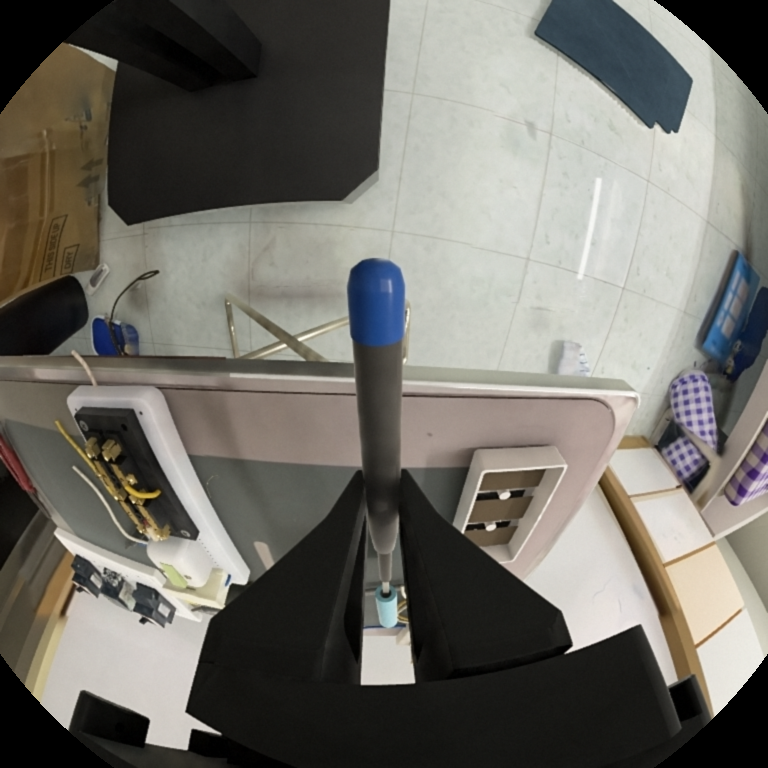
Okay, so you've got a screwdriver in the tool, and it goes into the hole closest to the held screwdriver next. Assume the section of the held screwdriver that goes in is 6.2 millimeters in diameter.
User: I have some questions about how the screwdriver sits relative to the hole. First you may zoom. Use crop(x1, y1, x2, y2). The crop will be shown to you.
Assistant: crop(330, 540, 430, 640)
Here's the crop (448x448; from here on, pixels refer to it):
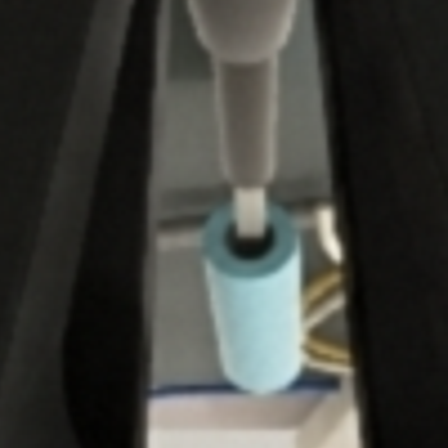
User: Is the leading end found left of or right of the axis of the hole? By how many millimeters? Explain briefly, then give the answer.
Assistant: Leading end at [251, 233], hole at [249, 238]
Gap along the axis ≈ 3.2 mm
Pushed straight in, it lands at [251, 242]
Its miss has a component of 1.7 px right
Scale that way ≈ 7.11 px/mm
Offset = 1.7 / 7.11 = 0.2 mm
So: Right, 0.2 mm
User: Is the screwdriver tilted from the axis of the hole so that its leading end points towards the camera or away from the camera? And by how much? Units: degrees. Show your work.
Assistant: Leading end at [251, 233]
50 mm back along its center line: [246, 107]
If it were straight, that would be at [236, 67]
The difference has a component of 39.3 px towards the camera
At about 7.49 px/mm, that's 39.3 / 7.49 = 5.2 mm
Its tail end leans asin(5.2 / 50) = 6° that way, so its leading end points away from the camera
So: Away, 6°
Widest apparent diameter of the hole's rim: 50 px
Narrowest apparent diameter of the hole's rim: 43 px
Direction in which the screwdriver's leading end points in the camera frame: [0.02, 0.81, 0.59]
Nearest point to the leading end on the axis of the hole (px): [249, 230]
